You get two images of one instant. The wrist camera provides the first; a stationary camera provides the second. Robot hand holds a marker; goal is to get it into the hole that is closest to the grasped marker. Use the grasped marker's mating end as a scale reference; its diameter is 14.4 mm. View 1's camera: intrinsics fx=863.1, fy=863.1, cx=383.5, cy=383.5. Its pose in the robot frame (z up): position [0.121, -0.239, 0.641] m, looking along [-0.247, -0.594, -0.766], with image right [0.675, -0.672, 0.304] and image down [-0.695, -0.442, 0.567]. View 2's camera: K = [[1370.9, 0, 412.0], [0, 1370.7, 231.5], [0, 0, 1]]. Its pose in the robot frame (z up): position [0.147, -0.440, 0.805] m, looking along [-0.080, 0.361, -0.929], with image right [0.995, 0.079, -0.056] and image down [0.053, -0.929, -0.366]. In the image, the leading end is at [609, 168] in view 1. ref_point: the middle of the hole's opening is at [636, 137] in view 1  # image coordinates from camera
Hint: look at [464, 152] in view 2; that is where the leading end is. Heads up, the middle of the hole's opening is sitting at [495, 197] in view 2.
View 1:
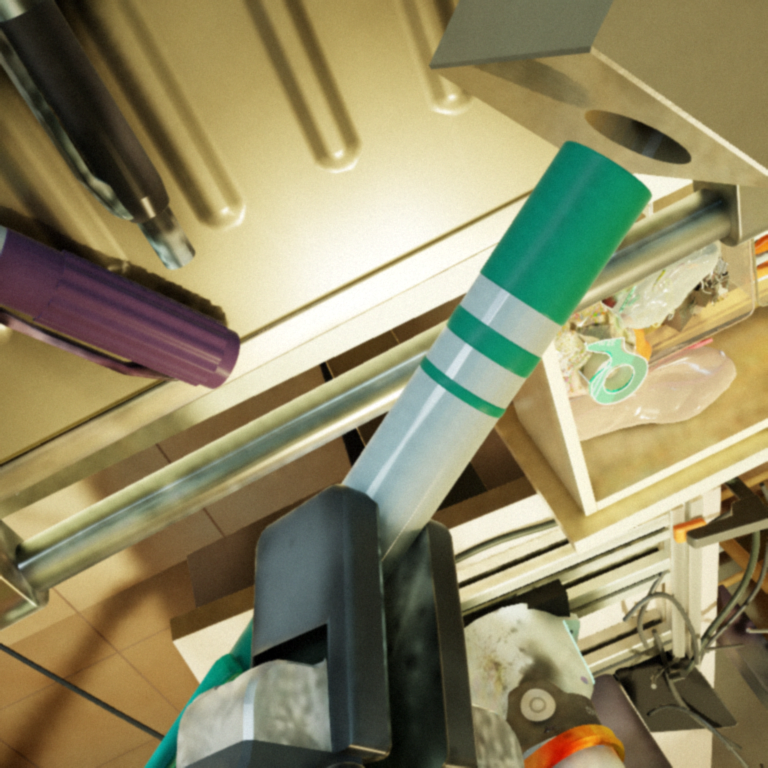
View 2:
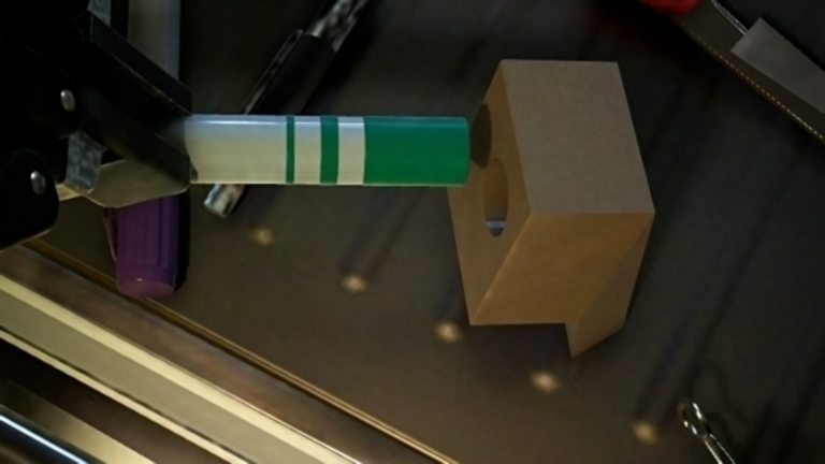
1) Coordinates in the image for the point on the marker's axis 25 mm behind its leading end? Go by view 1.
[508, 317]
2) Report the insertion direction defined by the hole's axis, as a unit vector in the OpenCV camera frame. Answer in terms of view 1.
[0.43, -0.89, -0.12]
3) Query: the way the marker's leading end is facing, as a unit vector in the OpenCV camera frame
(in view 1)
[0.54, -0.82, -0.19]
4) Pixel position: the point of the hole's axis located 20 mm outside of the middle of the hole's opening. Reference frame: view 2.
[405, 197]
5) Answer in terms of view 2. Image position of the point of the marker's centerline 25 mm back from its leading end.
[347, 150]
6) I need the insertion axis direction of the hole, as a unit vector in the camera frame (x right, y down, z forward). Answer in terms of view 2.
[0.97, -0.01, 0.25]
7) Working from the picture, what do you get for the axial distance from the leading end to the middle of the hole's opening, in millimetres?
7.8
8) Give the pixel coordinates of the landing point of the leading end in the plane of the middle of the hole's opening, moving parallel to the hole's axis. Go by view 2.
[499, 152]
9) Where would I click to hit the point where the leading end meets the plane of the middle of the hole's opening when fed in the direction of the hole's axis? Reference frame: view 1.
[635, 116]
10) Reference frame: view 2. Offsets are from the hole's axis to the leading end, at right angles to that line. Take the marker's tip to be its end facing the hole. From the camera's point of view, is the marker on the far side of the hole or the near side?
The near side
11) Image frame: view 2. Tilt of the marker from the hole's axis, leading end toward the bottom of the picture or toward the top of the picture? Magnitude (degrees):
0°
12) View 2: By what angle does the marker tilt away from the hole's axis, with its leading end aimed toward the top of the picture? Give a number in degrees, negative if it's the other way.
0
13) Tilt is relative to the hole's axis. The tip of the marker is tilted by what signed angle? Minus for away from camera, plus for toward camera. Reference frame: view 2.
+8°
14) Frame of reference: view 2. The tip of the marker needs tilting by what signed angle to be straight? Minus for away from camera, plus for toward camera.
-8°
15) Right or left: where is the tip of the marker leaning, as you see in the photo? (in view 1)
right
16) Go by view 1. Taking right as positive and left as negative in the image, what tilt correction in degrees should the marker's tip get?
-7°
